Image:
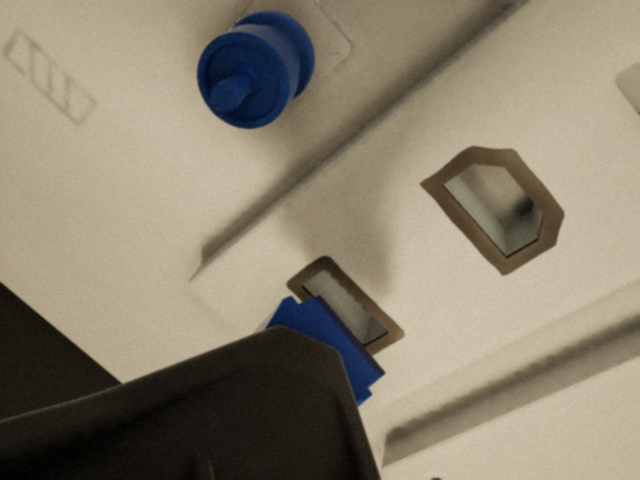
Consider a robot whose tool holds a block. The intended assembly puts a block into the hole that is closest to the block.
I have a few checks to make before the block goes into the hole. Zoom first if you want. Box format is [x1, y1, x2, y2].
[220, 210, 460, 450]
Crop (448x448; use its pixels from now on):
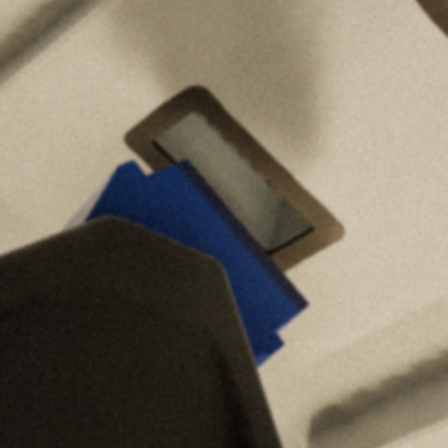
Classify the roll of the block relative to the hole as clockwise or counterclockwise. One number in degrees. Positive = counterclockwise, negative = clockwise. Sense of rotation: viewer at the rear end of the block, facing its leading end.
11
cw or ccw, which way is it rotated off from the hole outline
ccw
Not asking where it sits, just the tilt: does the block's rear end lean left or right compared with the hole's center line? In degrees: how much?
22° left
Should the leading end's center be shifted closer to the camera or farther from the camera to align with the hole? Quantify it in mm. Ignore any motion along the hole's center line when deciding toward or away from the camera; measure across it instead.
2.3 mm farther
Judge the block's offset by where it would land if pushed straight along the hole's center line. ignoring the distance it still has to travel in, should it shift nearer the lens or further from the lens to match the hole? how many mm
further from the lens, 2.3 mm
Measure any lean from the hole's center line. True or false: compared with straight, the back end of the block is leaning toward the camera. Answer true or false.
true
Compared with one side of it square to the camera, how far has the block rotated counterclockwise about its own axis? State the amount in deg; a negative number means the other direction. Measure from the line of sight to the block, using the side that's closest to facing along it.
11
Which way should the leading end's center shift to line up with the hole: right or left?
Left
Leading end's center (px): [227, 249]
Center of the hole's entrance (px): [233, 185]
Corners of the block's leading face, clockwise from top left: [187, 158], [310, 304], [267, 342], [149, 198]
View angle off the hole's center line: 39°
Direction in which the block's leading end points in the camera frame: [0.51, -0.13, 0.85]
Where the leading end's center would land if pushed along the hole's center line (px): [249, 172]
